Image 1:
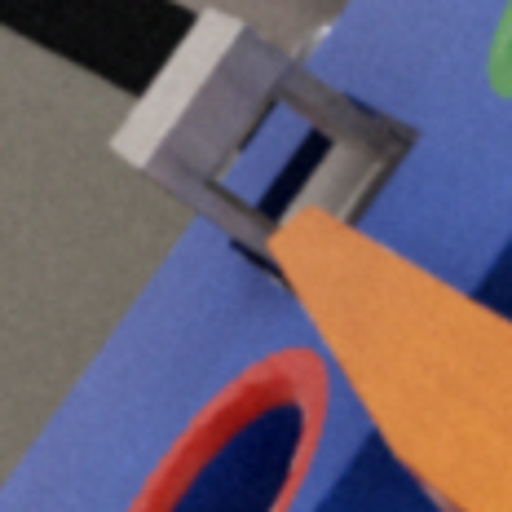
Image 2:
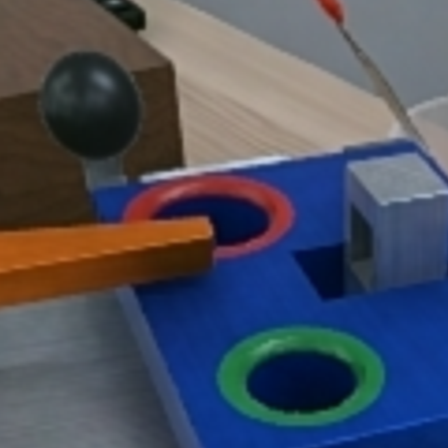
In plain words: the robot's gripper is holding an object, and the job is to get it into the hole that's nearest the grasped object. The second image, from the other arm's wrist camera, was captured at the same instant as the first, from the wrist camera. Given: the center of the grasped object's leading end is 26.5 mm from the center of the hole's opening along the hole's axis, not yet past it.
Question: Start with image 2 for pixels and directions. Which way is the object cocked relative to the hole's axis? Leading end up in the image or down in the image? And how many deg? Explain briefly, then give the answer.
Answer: Leading end at [211, 243]
30 mm back along its center line: [38, 272]
If it were straight, that would be at [38, 272]
The difference has a component of 0.1 px down in the image
At about 6.37 px/mm, that's 0.1 / 6.37 = 0.0 mm
Its tail end leans asin(0.0 / 30) = 0° that way
Answer: 0°
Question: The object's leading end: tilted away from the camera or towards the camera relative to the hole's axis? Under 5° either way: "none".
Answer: none
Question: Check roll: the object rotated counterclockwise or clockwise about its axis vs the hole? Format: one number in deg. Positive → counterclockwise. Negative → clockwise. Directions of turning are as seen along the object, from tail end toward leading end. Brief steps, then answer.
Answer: Across its leading end, its midline runs from [211, 225] to [212, 261]
Matched to the hole, that would run from [209, 222] to [213, 264]
So it's rolled about 13° clockwise
Answer: -13
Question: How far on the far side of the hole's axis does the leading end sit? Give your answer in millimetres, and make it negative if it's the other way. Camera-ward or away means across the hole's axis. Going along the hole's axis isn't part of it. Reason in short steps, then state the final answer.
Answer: Image 2: leading end at [211, 243], hole at [361, 246]
Image 1: leading end at [317, 259], hole at [295, 172]
Let g be the gap along the axis, d the offset away from image 2's camera, and s the offset downward in image 2
s ≈ -4.8 mm
In image 2 it looks 26.0 mm out along the axis: 0.95 g + 0.32 d = 26.0
In image 1 it looks 4.9 mm across the axis (down is positive): 0.89 d - 0.45 s = 4.9
Solving: g = 26.3 mm, d = 3.1 mm
Answer: 3.1
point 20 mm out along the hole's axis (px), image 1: [357, 212]
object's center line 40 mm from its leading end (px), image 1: [476, 365]
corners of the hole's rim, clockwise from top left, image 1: [278, 91], [376, 163], [312, 252], [213, 181]
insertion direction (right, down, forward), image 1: [-0.21, -0.19, 0.96]
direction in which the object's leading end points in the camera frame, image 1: [-0.21, -0.17, 0.96]
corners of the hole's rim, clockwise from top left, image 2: [352, 204], [372, 230], [370, 288], [351, 262]
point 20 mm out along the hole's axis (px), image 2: [256, 265]
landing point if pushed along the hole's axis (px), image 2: [352, 220]
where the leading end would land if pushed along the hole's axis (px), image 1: [239, 201]
